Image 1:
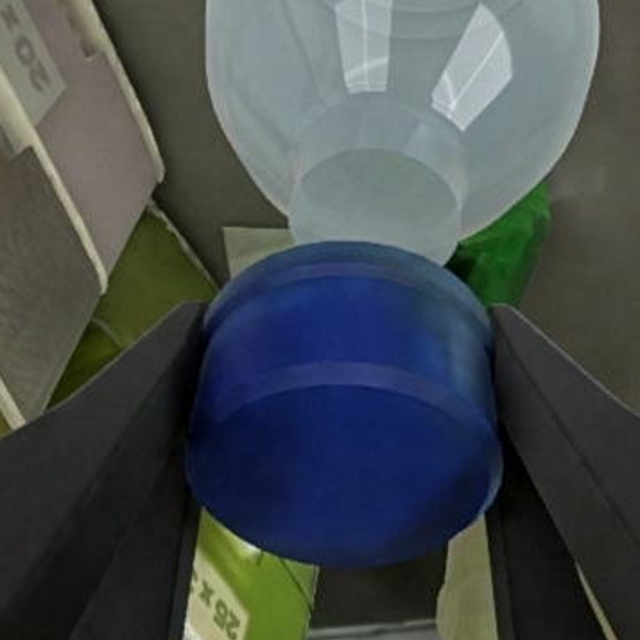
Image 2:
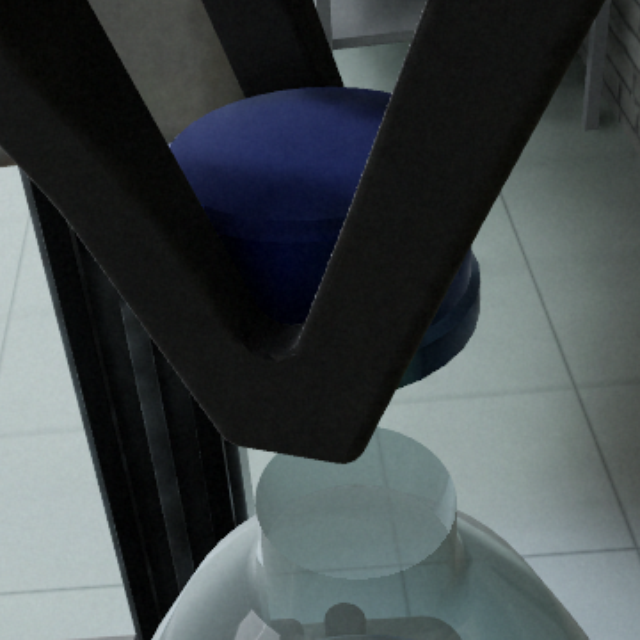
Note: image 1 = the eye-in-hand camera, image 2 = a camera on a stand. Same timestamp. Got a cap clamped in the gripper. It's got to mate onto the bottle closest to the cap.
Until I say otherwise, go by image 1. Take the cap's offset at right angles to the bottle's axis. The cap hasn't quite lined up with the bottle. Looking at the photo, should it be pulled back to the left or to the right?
It should be pulled back to the right.
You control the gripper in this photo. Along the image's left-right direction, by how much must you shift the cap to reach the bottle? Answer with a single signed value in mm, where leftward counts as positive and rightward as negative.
-0.8 mm
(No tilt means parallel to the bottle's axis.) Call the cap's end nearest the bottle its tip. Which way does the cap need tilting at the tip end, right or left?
Right
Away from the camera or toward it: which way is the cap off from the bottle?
toward
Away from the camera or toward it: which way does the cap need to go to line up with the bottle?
away
